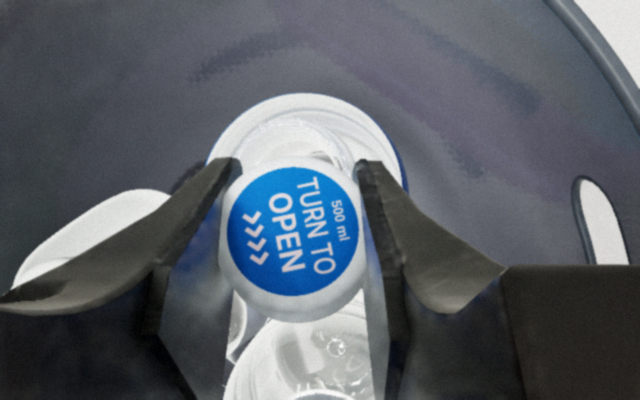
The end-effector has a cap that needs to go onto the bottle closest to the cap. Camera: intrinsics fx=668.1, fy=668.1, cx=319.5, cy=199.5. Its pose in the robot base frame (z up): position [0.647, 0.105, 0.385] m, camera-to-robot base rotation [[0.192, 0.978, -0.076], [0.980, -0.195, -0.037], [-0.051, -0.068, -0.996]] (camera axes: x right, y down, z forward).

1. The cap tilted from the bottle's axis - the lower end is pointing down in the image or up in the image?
Down

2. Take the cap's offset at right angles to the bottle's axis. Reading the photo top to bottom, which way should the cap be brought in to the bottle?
Toward the top

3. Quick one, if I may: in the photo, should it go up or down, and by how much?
Up, 16 mm

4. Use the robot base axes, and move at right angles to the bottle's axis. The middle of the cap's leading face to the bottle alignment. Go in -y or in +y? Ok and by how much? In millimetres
0 mm

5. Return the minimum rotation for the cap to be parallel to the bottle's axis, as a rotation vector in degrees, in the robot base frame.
[4, 11, 0]
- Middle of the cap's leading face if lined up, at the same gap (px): [283, 170]
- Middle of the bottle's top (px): [287, 174]

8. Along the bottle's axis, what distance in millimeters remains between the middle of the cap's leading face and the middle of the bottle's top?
Hard to tell when looking along the axis: roughly 0 to 15 mm. A look from the side would help.
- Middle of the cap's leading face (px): [297, 247]
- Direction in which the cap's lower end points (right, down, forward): [0.03, 0.27, 0.96]

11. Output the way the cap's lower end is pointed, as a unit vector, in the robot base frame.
[0.19, -0.06, -0.98]
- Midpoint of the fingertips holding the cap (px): [295, 151]
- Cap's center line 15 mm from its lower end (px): [293, 231]
